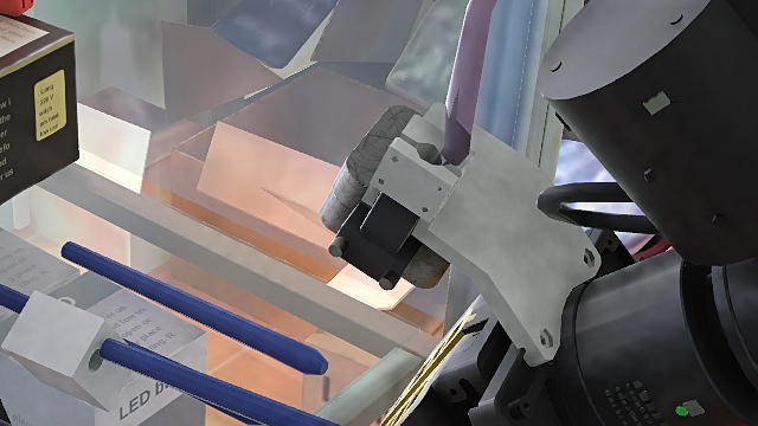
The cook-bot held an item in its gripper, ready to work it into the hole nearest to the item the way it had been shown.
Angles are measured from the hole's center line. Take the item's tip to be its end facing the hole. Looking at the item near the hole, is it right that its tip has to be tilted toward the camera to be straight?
No
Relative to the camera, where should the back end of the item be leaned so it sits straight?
Toward the camera
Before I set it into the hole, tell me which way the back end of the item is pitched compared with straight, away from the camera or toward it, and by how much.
Away from the camera by 4°
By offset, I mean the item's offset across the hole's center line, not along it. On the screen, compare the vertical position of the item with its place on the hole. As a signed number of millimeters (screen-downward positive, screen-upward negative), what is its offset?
-5.3 mm
